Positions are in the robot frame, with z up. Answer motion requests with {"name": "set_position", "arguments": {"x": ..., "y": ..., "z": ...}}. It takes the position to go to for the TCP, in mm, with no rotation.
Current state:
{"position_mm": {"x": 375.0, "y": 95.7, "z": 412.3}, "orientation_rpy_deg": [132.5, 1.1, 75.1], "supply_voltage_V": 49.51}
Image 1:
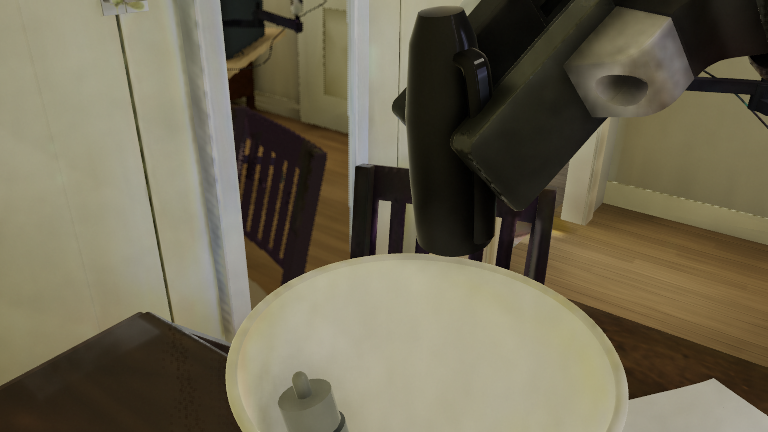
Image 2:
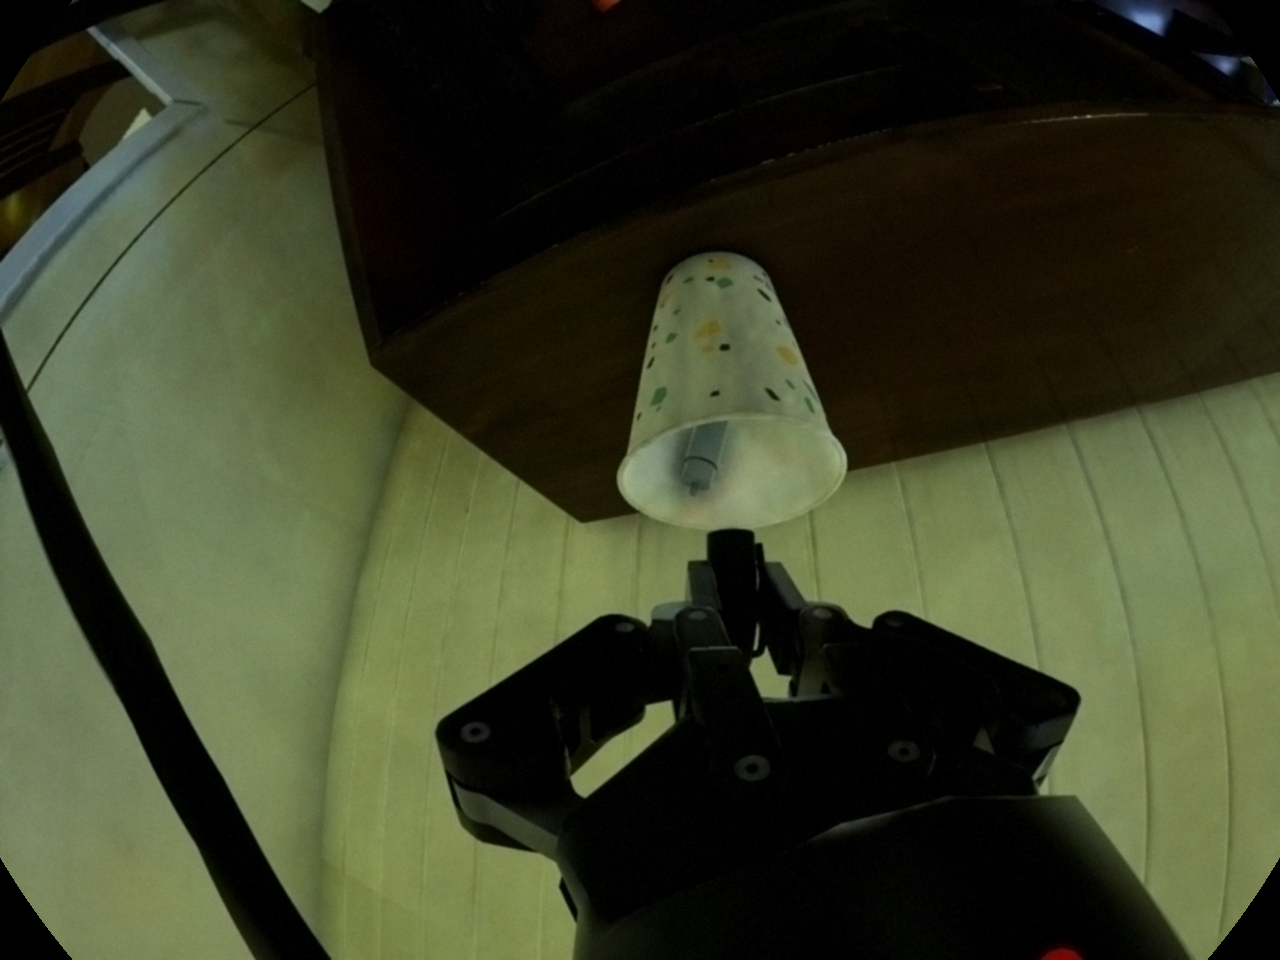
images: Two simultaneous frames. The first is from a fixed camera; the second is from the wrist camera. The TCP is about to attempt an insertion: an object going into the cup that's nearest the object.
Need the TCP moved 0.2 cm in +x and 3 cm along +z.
{"name": "set_position", "arguments": {"x": 377.0, "y": 95.7, "z": 442.3}}

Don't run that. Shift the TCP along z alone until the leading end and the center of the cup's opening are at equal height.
{"name": "set_position", "arguments": {"x": 375.0, "y": 95.7, "z": 386.4}}

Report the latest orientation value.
[132.5, 1.1, 75.1]
